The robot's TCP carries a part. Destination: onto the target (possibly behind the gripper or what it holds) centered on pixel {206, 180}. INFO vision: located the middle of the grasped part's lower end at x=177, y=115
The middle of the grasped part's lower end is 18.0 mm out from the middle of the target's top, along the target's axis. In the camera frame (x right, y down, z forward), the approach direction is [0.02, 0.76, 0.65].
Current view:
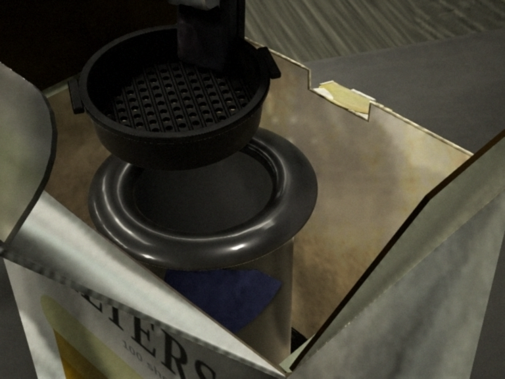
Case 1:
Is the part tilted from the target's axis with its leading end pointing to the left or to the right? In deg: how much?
0.7 deg right

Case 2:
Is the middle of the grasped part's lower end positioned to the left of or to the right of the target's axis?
Left

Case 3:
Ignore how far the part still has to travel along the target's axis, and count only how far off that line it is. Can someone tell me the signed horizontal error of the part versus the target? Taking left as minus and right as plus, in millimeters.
-8.7 mm

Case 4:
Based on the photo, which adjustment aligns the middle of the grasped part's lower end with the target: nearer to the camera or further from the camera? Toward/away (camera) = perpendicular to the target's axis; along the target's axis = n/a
Nearer

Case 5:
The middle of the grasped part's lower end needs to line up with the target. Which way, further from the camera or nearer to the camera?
Nearer
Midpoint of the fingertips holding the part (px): x=210, y=60
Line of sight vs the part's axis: 54.9 deg
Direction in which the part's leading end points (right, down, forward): [0.03, 0.76, 0.65]
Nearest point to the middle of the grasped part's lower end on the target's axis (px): x=204, y=139
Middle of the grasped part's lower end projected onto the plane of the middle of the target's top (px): x=180, y=154
